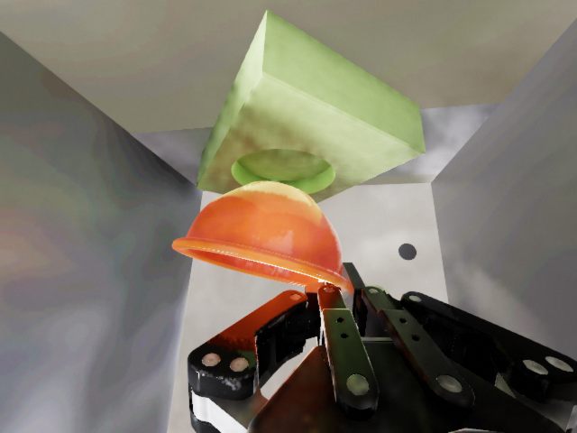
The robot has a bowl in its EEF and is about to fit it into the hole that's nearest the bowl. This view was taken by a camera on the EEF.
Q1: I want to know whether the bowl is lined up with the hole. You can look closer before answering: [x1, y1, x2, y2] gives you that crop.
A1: [130, 40, 420, 330]
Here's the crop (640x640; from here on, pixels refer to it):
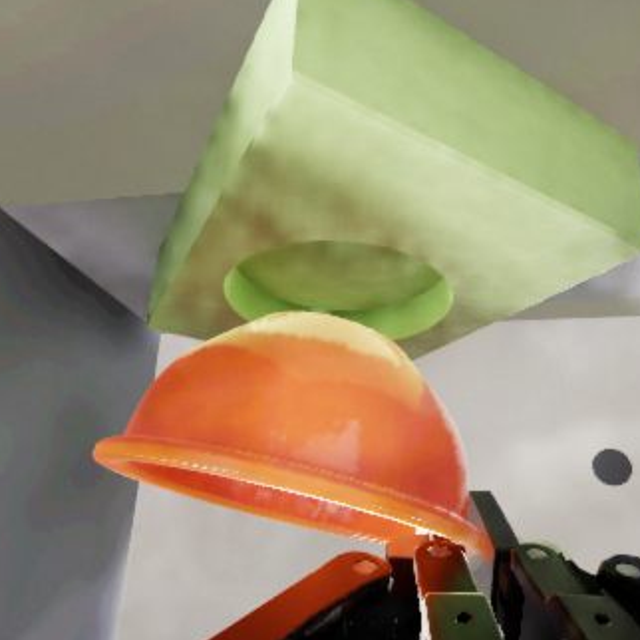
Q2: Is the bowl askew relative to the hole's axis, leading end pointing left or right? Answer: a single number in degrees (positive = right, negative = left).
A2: 11
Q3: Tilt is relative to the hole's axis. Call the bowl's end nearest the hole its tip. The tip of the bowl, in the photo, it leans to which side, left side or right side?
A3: right
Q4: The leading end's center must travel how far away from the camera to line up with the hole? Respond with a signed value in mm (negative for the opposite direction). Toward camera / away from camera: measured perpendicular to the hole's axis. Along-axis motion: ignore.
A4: 15
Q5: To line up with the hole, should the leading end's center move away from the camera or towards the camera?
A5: Away
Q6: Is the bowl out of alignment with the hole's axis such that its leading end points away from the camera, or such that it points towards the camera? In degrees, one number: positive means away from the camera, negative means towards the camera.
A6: 1
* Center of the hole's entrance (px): (338, 302)
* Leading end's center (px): (331, 348)
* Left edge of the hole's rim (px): (225, 297)
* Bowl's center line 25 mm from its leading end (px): (312, 422)
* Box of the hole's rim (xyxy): [223, 240, 452, 344]
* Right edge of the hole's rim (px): (449, 308)
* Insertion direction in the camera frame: [0.04, -0.96, 0.29]
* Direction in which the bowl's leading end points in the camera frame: [0.22, -0.92, 0.32]
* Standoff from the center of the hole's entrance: 24 mm
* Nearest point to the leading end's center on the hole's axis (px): (335, 365)
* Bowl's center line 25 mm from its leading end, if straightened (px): (327, 425)
